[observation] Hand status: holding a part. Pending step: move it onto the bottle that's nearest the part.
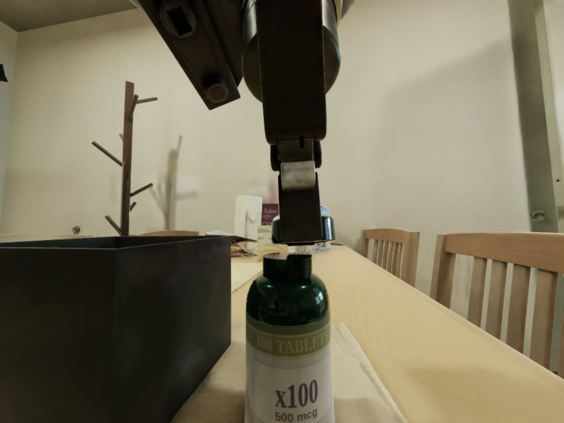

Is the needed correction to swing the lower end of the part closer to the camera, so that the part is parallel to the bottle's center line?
No
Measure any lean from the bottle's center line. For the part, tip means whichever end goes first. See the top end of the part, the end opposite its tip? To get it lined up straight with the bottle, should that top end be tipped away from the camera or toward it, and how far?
Toward the camera, 6.8 degrees.
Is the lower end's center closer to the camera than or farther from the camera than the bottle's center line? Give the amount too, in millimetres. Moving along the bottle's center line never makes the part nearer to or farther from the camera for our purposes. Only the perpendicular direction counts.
Hard to tell from this view: probably between 2.0 mm closer and 15.0 mm farther. I'd look again from closer, or from another side.
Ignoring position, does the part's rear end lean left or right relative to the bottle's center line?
Left
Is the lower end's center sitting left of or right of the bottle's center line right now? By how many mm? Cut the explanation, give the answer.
Right, 10.3 mm
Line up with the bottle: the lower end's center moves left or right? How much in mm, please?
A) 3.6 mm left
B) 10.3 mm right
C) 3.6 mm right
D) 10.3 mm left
D
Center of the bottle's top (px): (287, 255)
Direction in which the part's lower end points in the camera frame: [0.04, 0.98, -0.19]
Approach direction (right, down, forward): [0.01, 1.00, -0.07]
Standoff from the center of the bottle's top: 7.6 mm
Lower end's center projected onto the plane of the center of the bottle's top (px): (303, 255)
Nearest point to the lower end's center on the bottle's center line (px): (286, 243)
